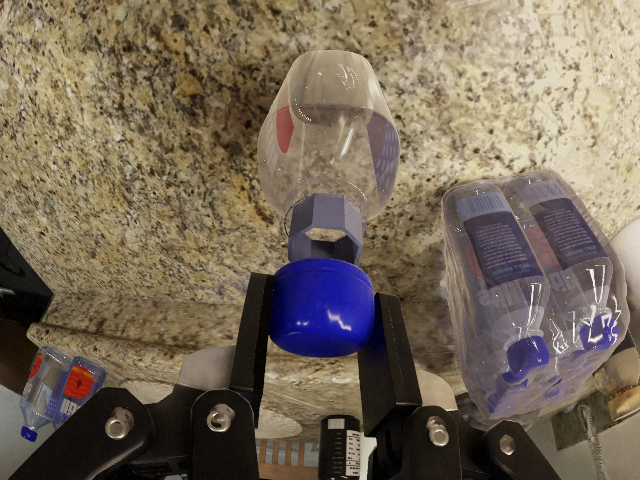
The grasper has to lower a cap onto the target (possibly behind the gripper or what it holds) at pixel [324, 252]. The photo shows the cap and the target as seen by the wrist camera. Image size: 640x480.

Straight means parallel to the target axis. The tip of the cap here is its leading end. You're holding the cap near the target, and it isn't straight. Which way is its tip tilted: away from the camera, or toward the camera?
toward

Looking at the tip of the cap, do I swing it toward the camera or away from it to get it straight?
Away
